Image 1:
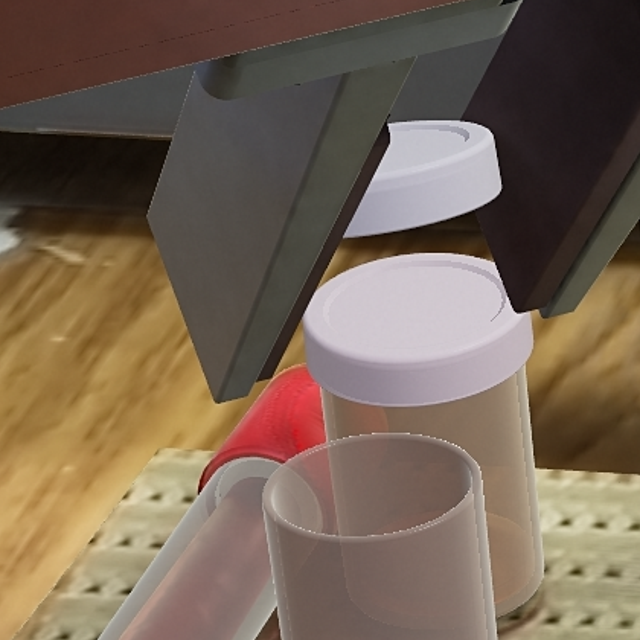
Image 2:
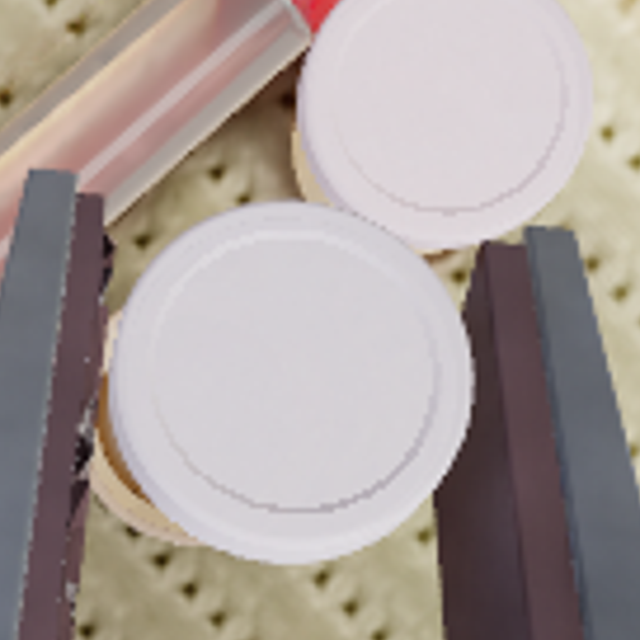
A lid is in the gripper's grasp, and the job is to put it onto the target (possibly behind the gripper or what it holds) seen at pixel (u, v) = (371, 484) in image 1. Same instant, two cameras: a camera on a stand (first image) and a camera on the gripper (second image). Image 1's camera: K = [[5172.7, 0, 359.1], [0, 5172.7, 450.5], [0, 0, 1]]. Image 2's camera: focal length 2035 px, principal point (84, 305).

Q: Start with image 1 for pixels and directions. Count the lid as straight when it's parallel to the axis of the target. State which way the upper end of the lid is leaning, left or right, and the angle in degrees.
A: Left, 2 degrees

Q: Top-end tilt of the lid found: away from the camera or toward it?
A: The top end is tilted 13° away from the camera.

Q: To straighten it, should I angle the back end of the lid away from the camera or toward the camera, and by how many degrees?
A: Toward the camera, 13 degrees

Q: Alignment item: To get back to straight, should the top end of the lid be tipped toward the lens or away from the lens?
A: The top end should be tipped 13° toward the lens.

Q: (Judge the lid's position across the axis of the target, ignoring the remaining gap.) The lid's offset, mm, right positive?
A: 3.8 mm

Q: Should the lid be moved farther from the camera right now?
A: No
